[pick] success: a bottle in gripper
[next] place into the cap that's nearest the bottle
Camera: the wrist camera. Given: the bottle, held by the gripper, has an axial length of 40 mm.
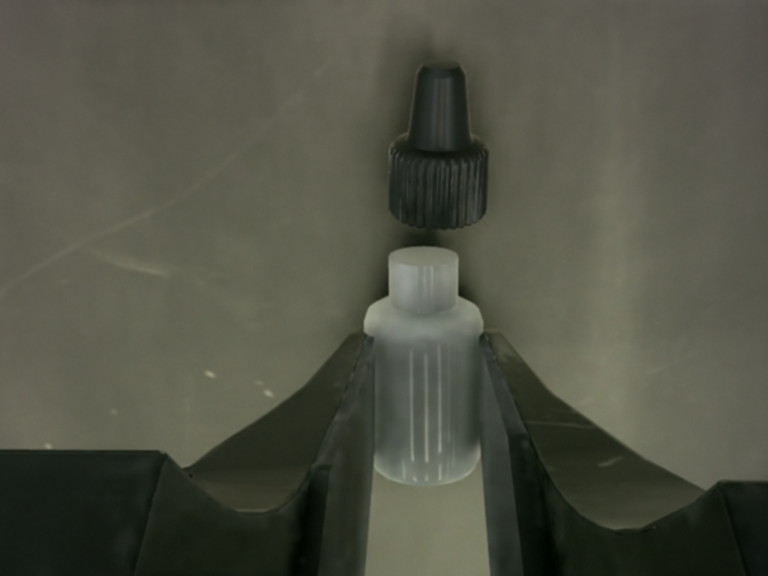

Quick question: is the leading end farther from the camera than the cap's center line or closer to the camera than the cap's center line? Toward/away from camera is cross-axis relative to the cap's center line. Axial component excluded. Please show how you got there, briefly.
Leading end at [423, 256], cap at [437, 210]
Gap along the axis ≈ 10.0 mm
Pushed straight in, it lands at [424, 203]
Its miss has a component of 7.4 px farther from the camera
Scale that way ≈ 2.61 px/mm
Offset = 7.4 / 2.61 = 2.8 mm
Answer: Farther
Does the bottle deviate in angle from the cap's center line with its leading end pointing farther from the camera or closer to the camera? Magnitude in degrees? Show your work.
Leading end at [423, 256]
30 mm back along its center line: [423, 413]
If it were straight, that would be at [420, 395]
The difference has a component of 20.8 px closer to the camera
At about 3.4 px/mm, that's 20.8 / 3.4 = 6.1 mm
Its back end leans asin(6.1 / 30) = 12° that way, so its leading end points farther from the camera
Answer: 12° farther
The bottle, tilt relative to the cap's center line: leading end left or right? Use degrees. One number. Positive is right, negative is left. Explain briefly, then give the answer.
Leading end at [423, 256]
30 mm back along its center line: [423, 413]
If it were straight, that would be at [420, 395]
The difference has a component of 3.9 px right
At about 5.37 px/mm, that's 3.9 / 5.37 = 0.7 mm
Its back end leans asin(0.7 / 30) = 1° that way, so its leading end points left
Answer: -1
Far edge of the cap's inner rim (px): [437, 194]
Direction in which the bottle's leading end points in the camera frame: [-0.01, -0.95, -0.32]
